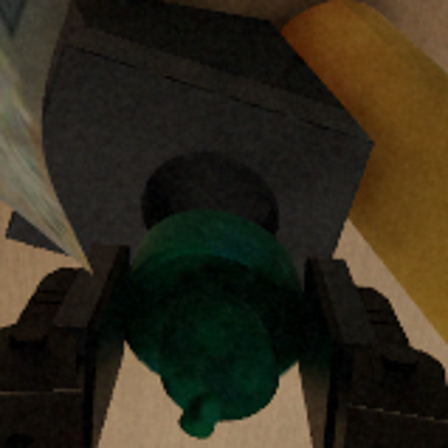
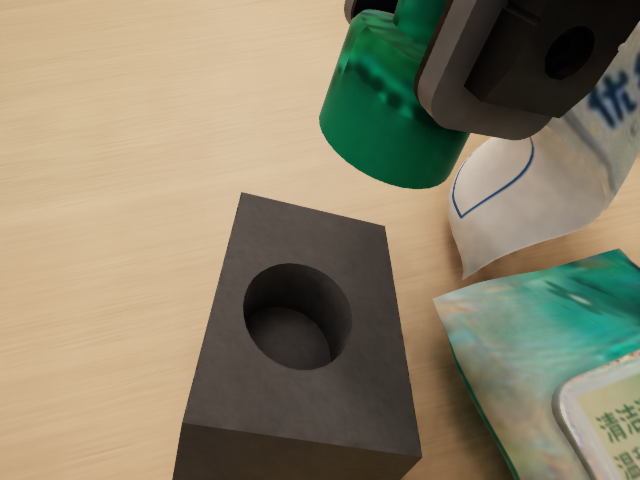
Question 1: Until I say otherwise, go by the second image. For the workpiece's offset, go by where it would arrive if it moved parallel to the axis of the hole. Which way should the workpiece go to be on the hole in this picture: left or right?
left
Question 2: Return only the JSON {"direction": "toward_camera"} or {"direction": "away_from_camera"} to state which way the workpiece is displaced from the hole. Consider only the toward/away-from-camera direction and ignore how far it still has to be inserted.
{"direction": "away_from_camera"}
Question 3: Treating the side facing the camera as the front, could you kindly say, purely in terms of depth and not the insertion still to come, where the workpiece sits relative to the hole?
Behind it
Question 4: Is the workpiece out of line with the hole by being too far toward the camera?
No
